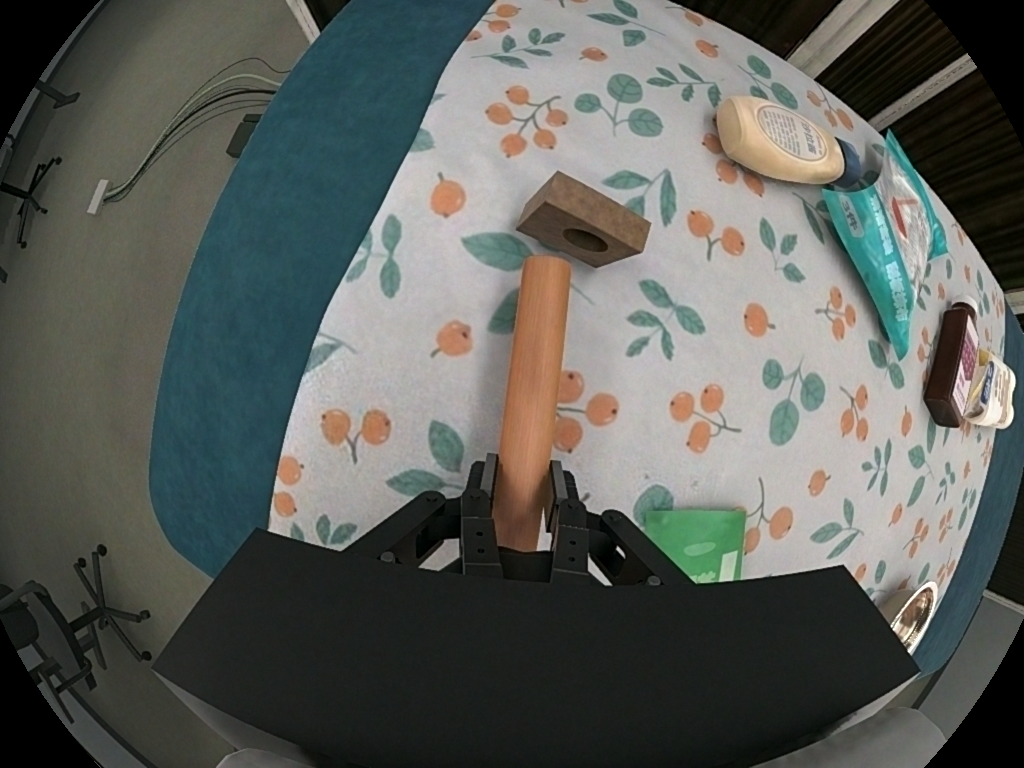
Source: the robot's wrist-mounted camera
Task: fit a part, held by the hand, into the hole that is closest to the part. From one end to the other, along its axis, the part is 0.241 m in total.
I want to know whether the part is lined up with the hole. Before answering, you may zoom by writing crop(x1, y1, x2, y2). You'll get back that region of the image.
crop(390, 160, 690, 460)
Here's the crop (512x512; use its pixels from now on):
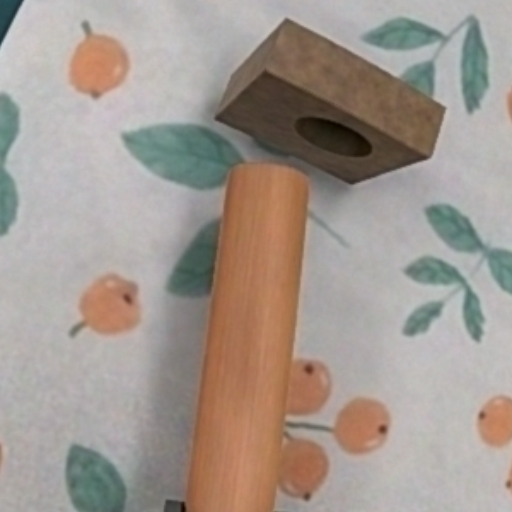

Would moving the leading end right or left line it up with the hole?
right

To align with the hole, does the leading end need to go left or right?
right

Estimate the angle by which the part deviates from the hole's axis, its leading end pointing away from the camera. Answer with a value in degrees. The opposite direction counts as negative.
+1.9

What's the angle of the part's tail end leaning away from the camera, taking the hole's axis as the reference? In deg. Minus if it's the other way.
-1.9

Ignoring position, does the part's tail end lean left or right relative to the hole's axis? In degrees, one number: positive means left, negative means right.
-13.0

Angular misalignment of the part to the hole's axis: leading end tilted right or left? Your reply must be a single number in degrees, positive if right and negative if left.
-13.0

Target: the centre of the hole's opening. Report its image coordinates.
[333, 137]

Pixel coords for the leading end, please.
[269, 175]

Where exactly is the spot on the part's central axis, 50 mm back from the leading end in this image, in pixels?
[251, 328]

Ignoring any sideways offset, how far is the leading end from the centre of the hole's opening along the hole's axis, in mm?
20.8 mm

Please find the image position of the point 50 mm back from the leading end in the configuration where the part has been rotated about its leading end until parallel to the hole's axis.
[215, 320]

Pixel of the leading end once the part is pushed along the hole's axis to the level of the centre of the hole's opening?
[289, 120]
